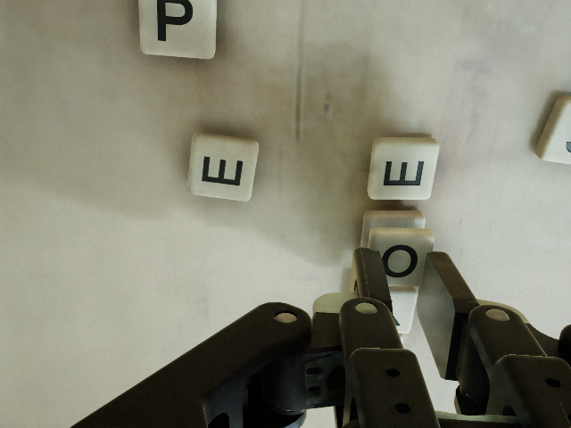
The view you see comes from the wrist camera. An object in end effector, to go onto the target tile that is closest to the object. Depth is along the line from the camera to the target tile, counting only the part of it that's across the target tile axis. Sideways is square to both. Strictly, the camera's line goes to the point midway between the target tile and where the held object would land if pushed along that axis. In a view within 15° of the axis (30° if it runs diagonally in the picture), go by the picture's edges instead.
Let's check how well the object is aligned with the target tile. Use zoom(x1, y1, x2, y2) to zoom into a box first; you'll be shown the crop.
zoom(350, 200, 460, 310)
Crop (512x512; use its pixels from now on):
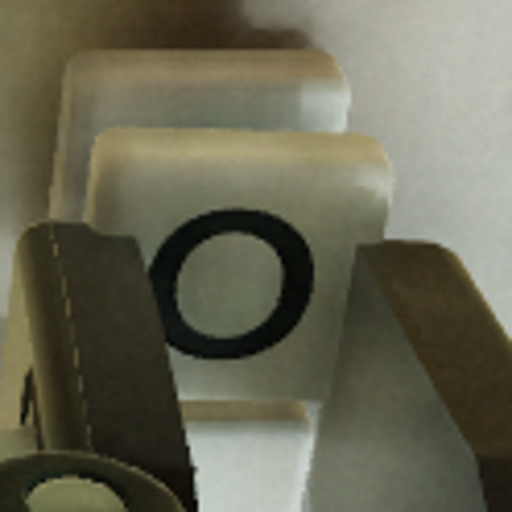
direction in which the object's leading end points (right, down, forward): [0.00, -0.47, 0.88]
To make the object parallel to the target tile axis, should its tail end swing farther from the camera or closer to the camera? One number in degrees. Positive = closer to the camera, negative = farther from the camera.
-3.4
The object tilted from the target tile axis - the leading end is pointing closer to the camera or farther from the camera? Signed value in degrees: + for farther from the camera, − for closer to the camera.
3.4
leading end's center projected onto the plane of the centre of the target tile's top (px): x=201, y=199
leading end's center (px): x=221, y=251
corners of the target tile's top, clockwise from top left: x=75, y=81, x=359, y=80, x=317, y=311, x=49, y=313
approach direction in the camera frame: [-0.04, -0.51, 0.86]
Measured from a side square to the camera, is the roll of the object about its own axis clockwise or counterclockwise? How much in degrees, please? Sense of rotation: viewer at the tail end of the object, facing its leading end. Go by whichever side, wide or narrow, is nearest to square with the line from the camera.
22.2 deg clockwise
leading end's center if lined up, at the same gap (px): x=219, y=252
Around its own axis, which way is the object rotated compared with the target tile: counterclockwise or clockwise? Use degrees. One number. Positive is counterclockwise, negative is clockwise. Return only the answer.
-0.4
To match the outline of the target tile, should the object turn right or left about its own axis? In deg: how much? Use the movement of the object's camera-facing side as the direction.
0.4 deg left
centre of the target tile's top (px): x=200, y=200
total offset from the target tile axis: 0.1 mm
